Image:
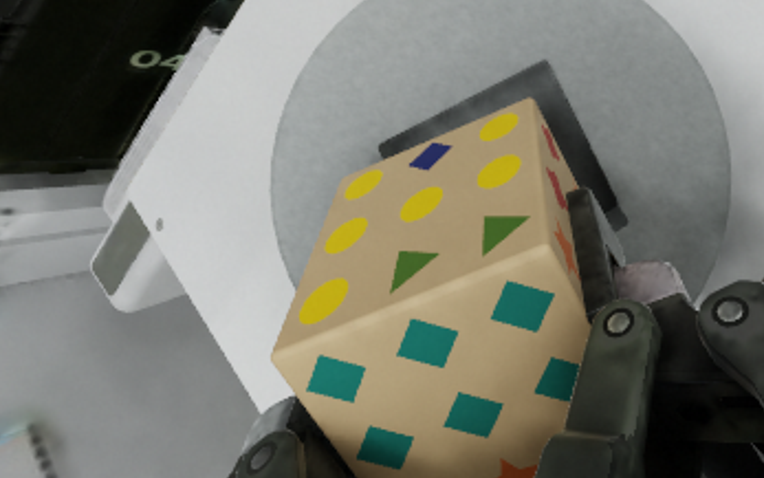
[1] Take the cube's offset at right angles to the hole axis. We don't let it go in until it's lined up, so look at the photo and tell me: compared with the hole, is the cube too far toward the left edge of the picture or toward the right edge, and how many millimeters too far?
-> Toward the left edge, 7.6 mm

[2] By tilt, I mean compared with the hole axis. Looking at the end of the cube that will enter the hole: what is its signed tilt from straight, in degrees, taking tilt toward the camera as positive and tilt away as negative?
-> 15°

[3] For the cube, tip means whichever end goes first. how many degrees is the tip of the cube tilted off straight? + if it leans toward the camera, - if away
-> +15°

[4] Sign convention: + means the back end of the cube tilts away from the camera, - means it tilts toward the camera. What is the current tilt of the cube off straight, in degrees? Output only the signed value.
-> +15

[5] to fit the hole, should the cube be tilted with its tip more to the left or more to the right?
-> left
